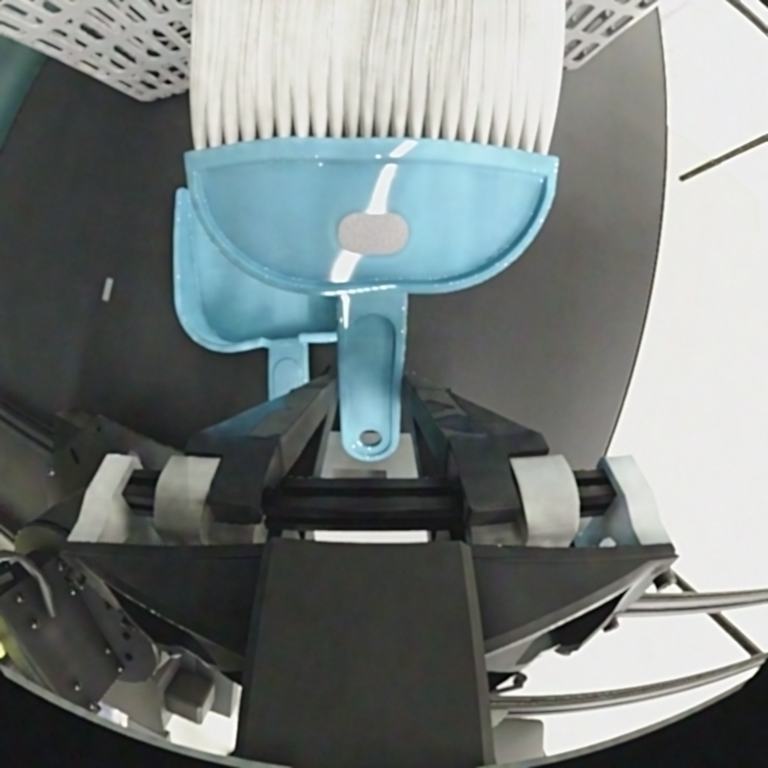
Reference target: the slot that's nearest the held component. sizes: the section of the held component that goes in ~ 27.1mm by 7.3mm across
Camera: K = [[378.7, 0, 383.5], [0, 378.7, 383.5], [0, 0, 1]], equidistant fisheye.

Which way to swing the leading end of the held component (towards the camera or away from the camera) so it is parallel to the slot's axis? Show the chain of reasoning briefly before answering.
If it were straight, the held component would be seen about 48° from end-on
It's seen about 44° from end-on
Its tail end leans 48 - 44 = 4° towards the camera, so its leading end points away from the camera
Answer: towards
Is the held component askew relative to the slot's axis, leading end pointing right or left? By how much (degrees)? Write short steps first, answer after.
Leading end at (369, 456)
50 mm back along its center line: (371, 370)
If it were straight, that would be at (371, 366)
The difference has a component of 0.7 px right
At about 2.41 px/mm, that's 0.7 / 2.41 = 0.3 mm
Its tail end leans asin(0.3 / 50) = 0° that way
Answer: 0 deg
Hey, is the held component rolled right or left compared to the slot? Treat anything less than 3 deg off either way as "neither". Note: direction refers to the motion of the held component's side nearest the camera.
neither
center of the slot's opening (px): (358, 475)
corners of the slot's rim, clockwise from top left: (330, 467), (386, 469), (387, 482), (328, 480)
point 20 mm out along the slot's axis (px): (358, 445)
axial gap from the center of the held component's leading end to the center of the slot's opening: 13.5 mm
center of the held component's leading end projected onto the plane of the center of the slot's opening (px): (369, 476)
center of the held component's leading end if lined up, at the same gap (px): (358, 456)
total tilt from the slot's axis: 4 deg
